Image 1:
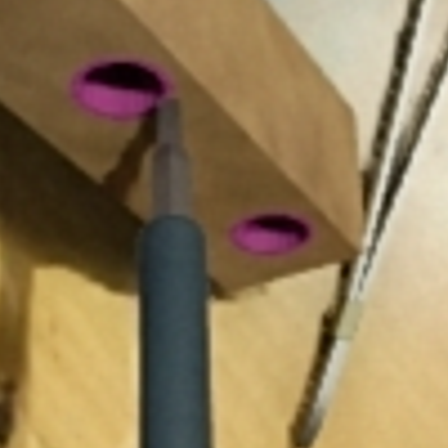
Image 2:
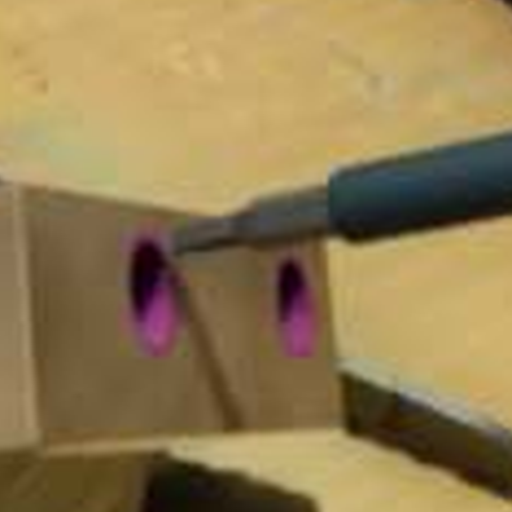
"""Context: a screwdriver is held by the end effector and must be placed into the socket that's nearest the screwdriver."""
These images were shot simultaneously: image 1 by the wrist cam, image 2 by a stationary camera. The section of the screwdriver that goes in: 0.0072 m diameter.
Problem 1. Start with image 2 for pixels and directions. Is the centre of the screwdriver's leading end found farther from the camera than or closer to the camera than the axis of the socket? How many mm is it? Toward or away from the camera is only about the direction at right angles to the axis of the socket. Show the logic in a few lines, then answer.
Image 2: leading end at x=172, y=242, socket at x=152, y=292
Image 1: leading end at x=169, y=99, socket at x=121, y=89
Let g be the gap along the axis, d the offset away from image 2's camera, and s the offset downward in image 2
s ≈ -4.2 mm
In image 2 it looks 2.5 mm out along the axis: 0.91 g + 0.4 d = 2.5
In image 1 it looks 5.3 mm across the axis (right is positive): 0.62 d - 0.78 s = 5.3
Solving: g = 1.3 mm, d = 3.3 mm
=> 3.3 mm farther
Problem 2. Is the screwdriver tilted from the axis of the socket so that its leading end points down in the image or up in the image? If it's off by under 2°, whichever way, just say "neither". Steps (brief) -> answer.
Leading end at x=172, y=242
30 mm back along its center line: x=468, y=182
If it were straight, that would be at x=476, y=199
The difference has a component of 17.6 px up in the image
At about 11.41 px/mm, that's 17.6 / 11.41 = 1.5 mm
Its rear end leans asin(1.5 / 30) = 3° that way, so its leading end points down in the image
=> down
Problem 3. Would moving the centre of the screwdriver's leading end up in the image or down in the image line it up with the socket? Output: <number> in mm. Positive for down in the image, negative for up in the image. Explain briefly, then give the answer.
Leading end at x=172, y=242, socket at x=152, y=292
Gap along the axis ≈ 1.3 mm
Pushed straight in, it lands at x=160, y=244
Its miss has a component of 46.1 px up in the image
Scale that way ≈ 10.96 px/mm
Offset = 46.1 / 10.96 = 4.2 mm
=> 4.2
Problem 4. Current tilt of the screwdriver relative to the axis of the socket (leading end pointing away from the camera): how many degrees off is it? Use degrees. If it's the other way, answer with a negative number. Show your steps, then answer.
If it were straight, the screwdriver would be seen about 67° from end-on
It's seen about 64° from end-on
Its rear end leans 67 - 64 = 3° closer to the camera, so its leading end points farther from the camera
=> 3
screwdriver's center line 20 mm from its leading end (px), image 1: x=172, y=252
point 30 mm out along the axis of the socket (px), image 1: x=119, y=335
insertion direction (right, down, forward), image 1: [-0.01, -0.93, 0.37]
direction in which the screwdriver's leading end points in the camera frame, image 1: [-0.02, -0.90, 0.44]
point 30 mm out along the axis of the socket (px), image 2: x=460, y=250
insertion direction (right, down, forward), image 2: [-0.92, 0.19, 0.33]
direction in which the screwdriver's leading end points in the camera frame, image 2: [-0.90, 0.25, 0.37]
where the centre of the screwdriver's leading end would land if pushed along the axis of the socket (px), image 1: x=169, y=89
